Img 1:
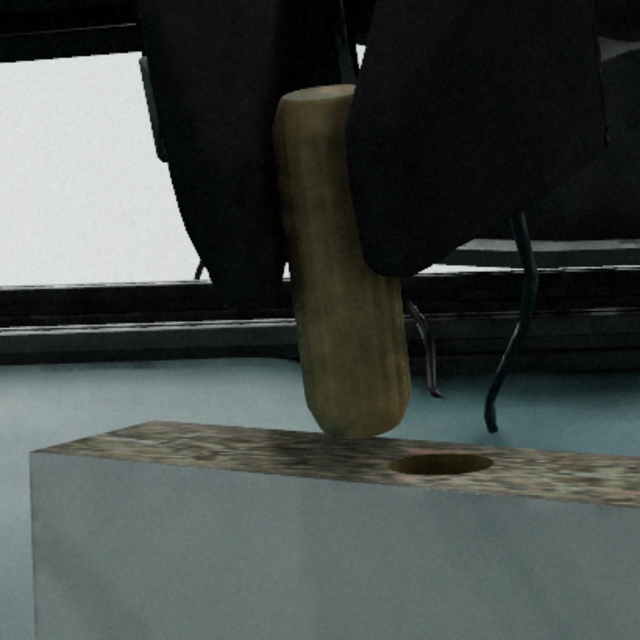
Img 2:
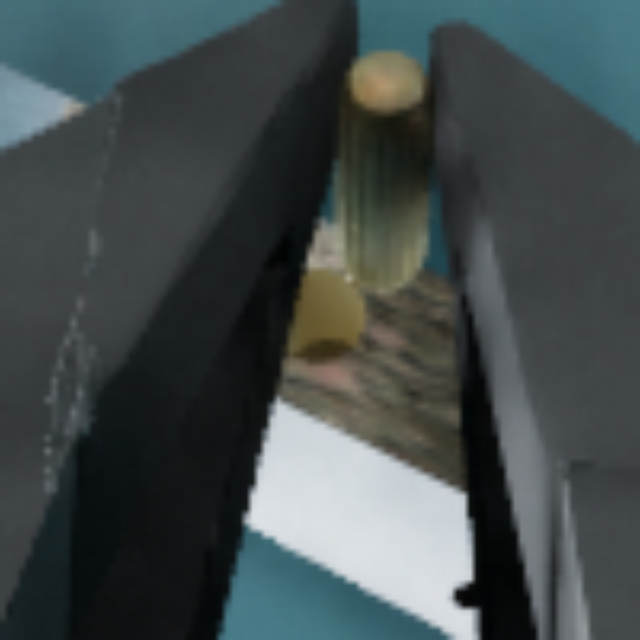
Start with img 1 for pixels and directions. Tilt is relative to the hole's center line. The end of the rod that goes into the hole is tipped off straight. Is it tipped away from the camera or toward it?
away
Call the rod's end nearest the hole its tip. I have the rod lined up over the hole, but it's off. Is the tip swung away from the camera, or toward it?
Away from the camera.
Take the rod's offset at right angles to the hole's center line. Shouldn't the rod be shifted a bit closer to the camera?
No
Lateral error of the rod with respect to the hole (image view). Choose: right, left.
Left
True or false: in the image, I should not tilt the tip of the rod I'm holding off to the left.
False
